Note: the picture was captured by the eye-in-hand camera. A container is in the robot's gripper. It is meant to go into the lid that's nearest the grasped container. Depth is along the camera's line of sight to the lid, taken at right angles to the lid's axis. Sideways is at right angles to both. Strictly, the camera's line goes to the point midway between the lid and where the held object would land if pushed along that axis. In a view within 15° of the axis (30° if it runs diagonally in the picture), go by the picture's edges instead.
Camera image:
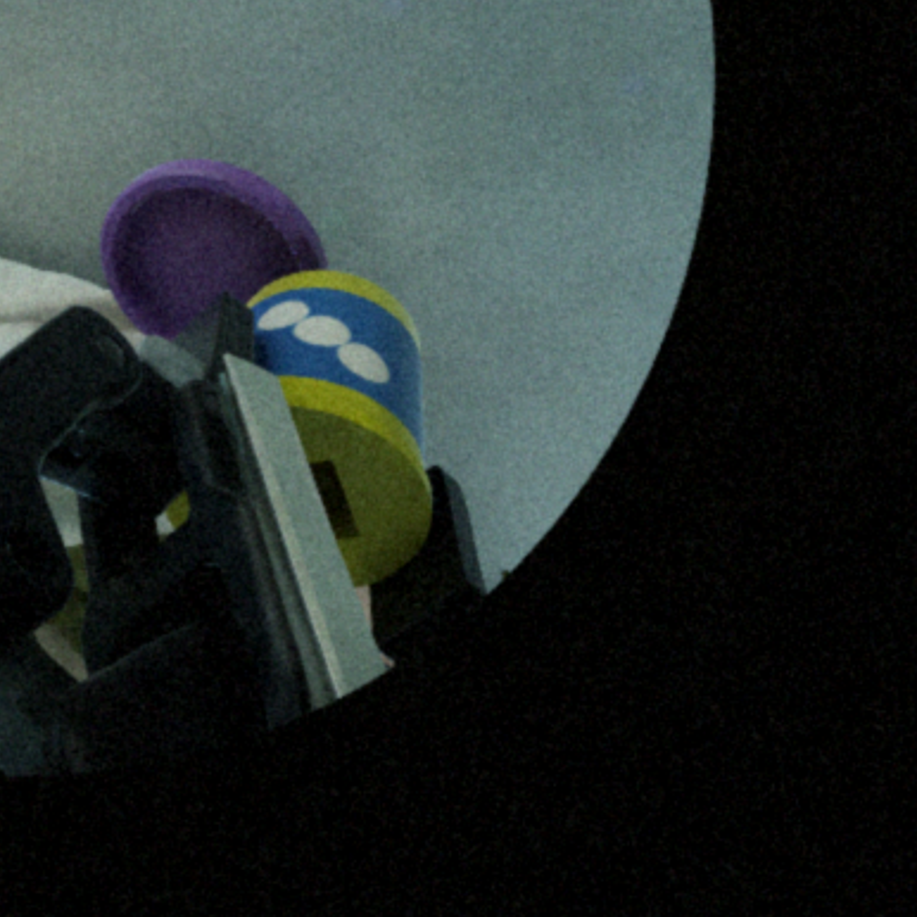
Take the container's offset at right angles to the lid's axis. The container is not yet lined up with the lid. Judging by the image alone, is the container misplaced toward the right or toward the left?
Toward the right
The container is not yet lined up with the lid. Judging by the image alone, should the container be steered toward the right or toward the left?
Toward the left
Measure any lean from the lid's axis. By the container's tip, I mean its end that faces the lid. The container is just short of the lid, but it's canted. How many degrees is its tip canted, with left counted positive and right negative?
+8.2°
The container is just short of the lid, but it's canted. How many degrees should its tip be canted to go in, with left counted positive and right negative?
-8.2°
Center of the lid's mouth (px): [206, 277]
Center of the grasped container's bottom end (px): [329, 342]
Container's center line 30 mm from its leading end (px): [310, 437]
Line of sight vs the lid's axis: 38.0°
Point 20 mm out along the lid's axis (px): [171, 327]
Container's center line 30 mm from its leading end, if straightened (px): [287, 431]
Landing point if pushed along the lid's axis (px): [335, 329]
